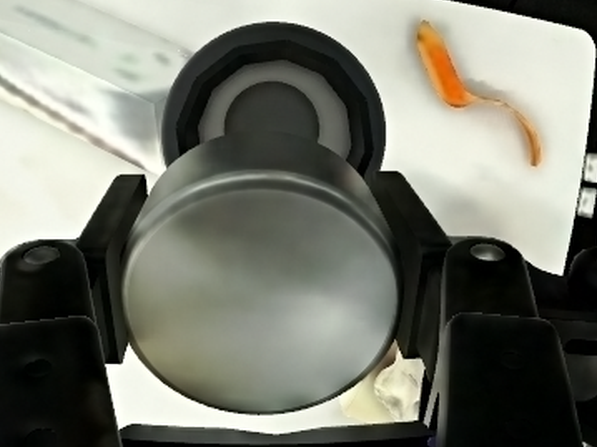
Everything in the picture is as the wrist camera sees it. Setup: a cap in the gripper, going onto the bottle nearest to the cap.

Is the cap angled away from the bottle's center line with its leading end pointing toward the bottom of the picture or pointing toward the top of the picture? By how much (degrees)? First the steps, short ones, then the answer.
Leading end at (260, 248)
20 mm back along its center line: (259, 301)
If it were straight, that would be at (258, 274)
The difference has a component of 27.6 px toward the bottom of the picture
At about 5.6 px/mm, that's 27.6 / 5.6 = 4.9 mm
Its tail end leans asin(4.9 / 20) = 14° that way, so its leading end points toward the top of the picture
So: 14° up

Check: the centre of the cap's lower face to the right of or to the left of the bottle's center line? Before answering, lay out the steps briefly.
Leading end at (260, 248), bottle at (274, 138)
Gap along the axis ≈ 11.2 mm
Pushed straight on, it lands at (261, 237)
Its miss has a component of 13.5 px to the left
Scale that way ≈ 4.56 px/mm
Offset = 13.5 / 4.56 = 3.0 mm
So: left

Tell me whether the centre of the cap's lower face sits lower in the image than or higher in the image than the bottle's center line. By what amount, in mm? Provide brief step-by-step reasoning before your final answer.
Leading end at (260, 248), bottle at (274, 138)
Gap along the axis ≈ 11.2 mm
Pushed straight on, it lands at (261, 237)
Its miss has a component of 99.4 px toward the bottom of the picture
Scale that way ≈ 4.52 px/mm
Offset = 99.4 / 4.52 = 22.0 mm
So: 22.0 mm lower

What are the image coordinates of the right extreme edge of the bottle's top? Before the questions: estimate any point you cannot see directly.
(374, 138)

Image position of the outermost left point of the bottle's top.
(175, 138)

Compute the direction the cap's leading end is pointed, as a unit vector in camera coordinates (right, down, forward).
[0.03, -0.27, 0.96]

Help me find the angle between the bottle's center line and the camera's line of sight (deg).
2

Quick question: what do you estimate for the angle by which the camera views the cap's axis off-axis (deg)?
27

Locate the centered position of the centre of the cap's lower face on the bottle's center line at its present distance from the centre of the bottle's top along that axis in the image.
(275, 140)

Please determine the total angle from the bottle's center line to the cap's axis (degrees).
14
